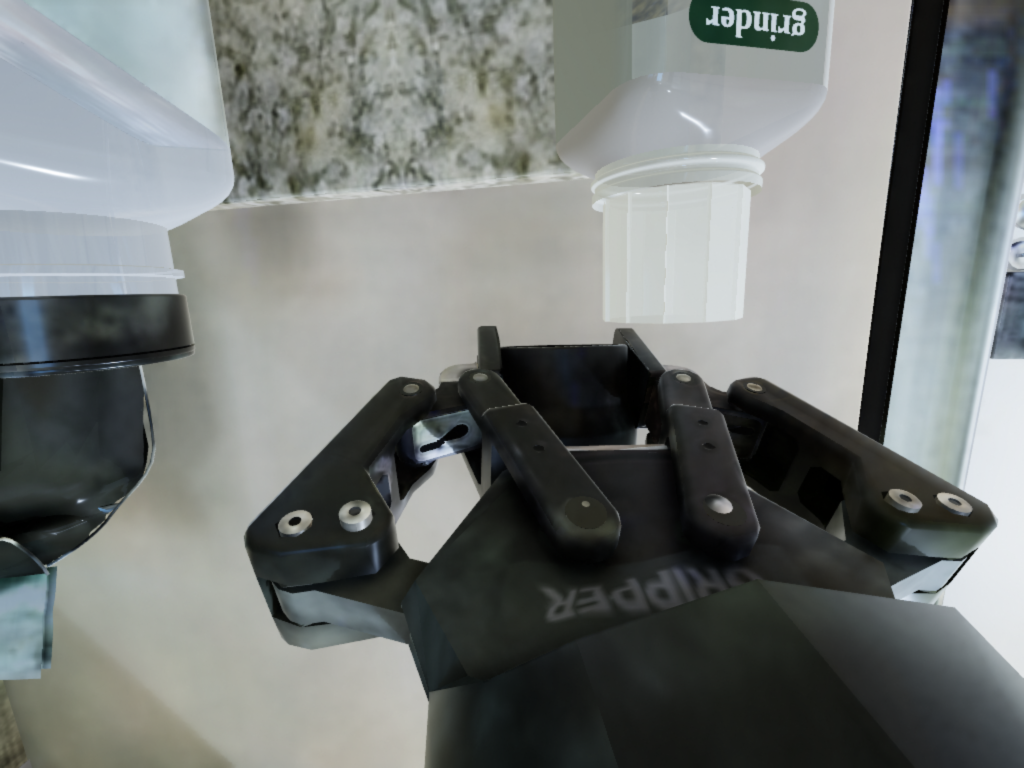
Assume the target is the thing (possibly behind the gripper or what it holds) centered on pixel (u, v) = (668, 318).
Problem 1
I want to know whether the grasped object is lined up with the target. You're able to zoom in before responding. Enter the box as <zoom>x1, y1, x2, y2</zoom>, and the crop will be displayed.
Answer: <zoom>380, 130, 880, 630</zoom>
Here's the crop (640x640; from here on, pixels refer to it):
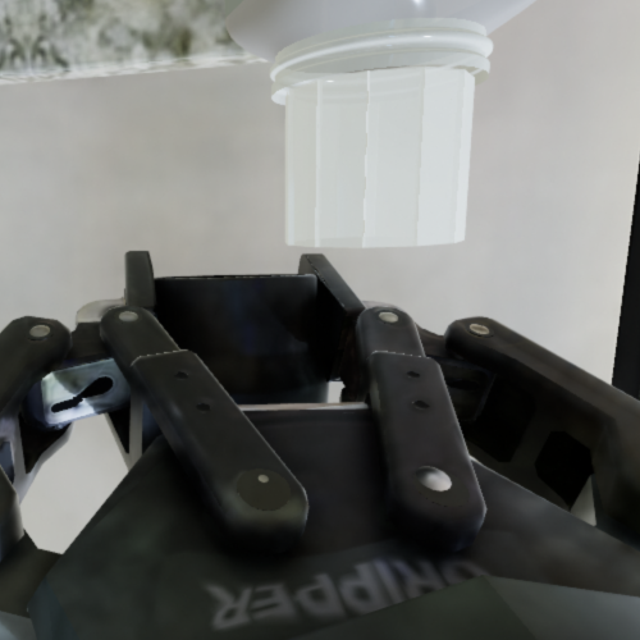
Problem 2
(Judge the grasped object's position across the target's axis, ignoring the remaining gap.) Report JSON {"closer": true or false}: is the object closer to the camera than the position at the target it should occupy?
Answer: {"closer": false}
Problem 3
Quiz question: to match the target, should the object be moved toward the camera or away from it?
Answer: Toward it
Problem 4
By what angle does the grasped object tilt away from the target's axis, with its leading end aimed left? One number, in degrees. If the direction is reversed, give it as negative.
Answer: 1
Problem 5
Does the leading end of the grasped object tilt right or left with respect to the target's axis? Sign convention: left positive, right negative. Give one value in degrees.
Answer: 1
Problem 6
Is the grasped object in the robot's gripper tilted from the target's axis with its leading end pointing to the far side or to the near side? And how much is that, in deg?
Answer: Far side, 6 degrees
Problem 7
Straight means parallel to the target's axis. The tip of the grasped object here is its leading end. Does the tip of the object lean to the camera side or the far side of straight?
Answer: It leans to the far side, by 6°.
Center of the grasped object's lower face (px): (229, 275)
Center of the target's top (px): (369, 241)
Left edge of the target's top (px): (283, 243)
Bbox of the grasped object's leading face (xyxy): [144, 273, 316, 278]
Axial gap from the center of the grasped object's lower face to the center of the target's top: 9 mm
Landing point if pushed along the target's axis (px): (228, 242)
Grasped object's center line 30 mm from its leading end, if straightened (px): (230, 379)
